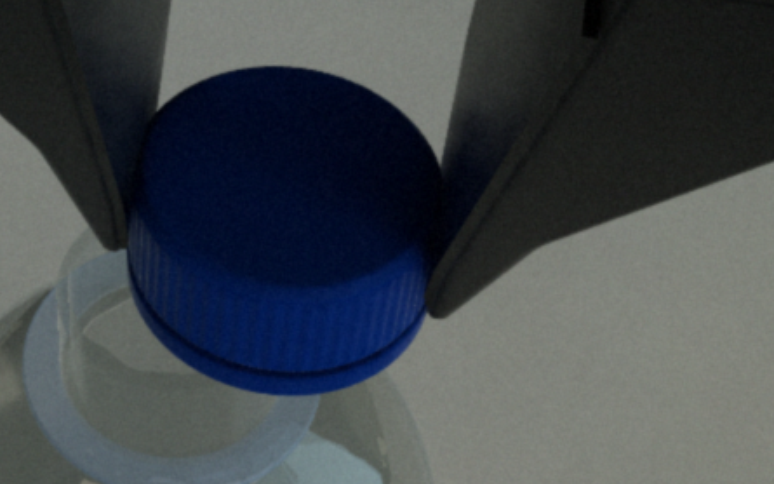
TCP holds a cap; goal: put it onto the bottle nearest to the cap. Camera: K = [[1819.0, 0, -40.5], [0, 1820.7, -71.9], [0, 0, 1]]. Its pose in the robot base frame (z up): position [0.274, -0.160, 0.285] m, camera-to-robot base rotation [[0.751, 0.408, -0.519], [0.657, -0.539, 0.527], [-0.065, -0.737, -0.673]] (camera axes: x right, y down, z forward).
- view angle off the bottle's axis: 36°

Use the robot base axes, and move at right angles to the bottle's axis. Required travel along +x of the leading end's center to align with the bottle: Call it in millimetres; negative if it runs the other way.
-8.4
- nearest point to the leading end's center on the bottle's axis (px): (172, 267)
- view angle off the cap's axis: 38°

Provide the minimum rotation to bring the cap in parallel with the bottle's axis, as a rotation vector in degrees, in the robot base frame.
[1, 0, 0]

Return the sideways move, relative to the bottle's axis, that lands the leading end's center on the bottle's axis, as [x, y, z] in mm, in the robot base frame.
[-8.4, -6.2, 0.0]
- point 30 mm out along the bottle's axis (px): (176, 93)
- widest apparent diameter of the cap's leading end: 305 px
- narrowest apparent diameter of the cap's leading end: 237 px
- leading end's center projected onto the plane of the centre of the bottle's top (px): (274, 293)
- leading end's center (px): (276, 269)
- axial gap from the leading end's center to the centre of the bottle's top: 3.9 mm
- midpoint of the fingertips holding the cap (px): (269, 223)
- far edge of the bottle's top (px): (179, 199)
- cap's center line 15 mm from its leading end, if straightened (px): (285, 173)

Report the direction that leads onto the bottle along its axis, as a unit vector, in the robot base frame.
[0.00, 0.00, -1.00]
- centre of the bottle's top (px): (172, 290)

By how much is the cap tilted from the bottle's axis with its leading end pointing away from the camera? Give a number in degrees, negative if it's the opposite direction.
-1
